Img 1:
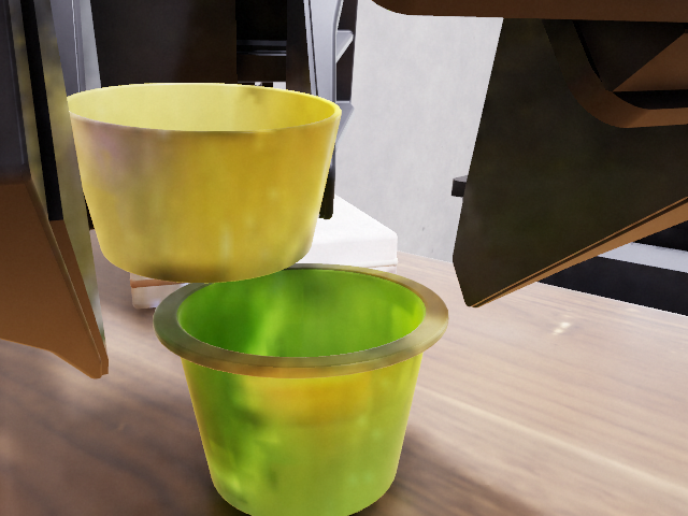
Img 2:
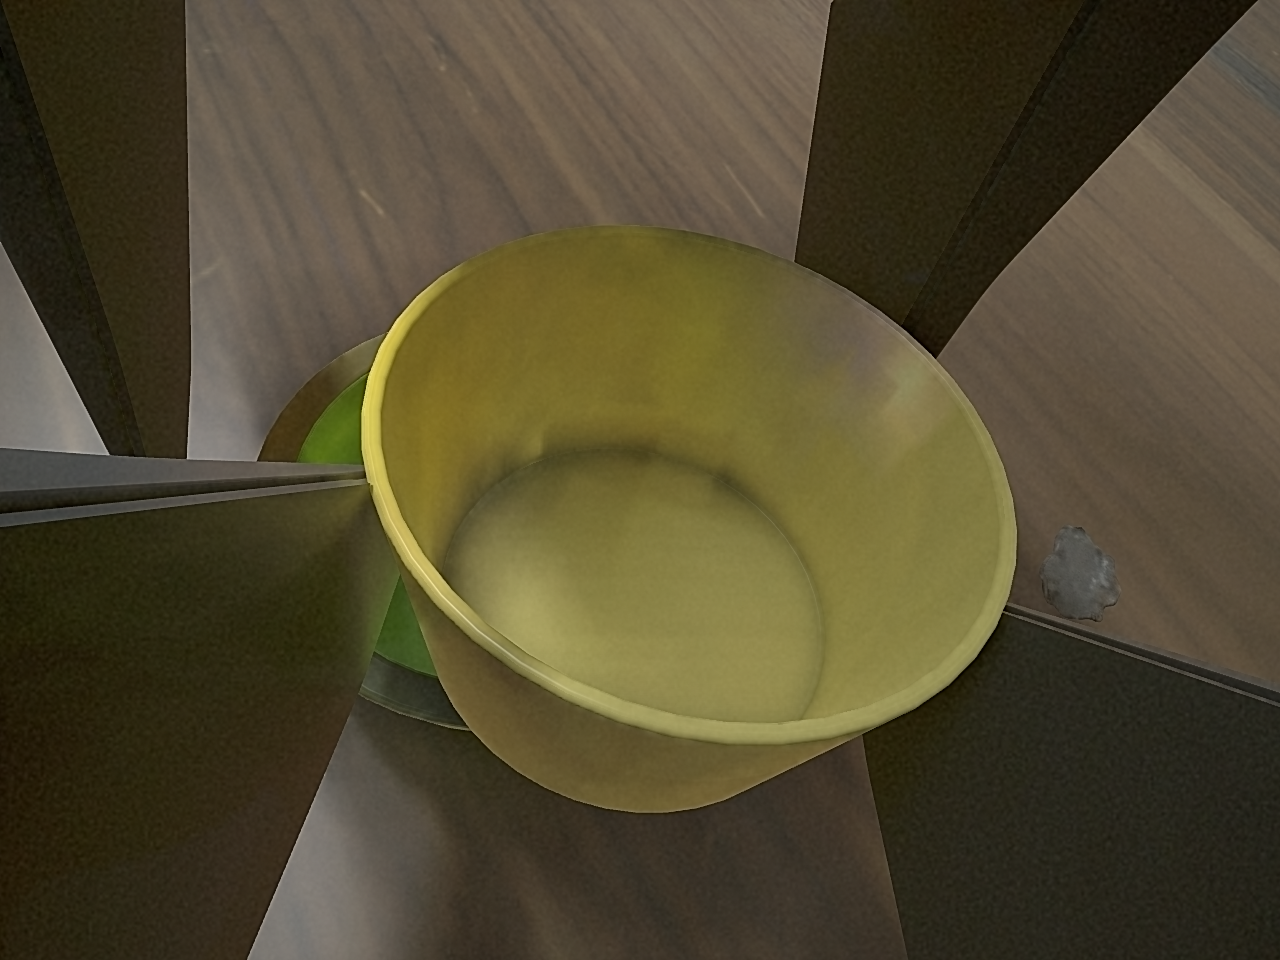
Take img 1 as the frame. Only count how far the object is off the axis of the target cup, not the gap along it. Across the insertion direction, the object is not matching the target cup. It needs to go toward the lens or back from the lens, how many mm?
Toward the lens, 14.0 mm.
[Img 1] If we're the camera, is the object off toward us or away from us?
away from us
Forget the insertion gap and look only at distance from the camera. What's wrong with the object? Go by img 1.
Too far from the camera.
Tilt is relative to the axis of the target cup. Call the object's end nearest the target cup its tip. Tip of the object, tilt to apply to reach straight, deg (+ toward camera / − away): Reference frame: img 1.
7°
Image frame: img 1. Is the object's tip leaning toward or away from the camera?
It's leaning away from the camera.
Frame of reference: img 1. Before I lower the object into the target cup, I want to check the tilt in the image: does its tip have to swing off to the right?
Yes
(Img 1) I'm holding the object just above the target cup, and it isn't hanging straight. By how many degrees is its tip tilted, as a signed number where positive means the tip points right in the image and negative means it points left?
-2°
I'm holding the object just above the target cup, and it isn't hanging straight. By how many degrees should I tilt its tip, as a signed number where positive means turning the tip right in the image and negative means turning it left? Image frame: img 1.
2°
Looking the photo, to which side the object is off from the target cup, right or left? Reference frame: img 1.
Left
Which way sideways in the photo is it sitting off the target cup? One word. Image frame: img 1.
left
